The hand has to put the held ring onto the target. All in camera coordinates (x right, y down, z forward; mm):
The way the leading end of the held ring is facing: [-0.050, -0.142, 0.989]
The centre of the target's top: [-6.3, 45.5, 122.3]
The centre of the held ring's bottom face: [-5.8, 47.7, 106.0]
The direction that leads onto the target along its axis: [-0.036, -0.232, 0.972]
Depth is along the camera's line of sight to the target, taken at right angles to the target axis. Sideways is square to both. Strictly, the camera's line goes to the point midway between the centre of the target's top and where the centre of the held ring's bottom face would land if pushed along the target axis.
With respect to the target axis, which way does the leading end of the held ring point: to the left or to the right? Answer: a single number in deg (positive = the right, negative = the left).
-1
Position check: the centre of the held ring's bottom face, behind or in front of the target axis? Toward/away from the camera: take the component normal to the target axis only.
in front
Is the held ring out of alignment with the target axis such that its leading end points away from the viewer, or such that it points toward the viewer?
away
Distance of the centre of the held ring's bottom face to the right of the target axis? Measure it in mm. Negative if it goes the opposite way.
-0.2
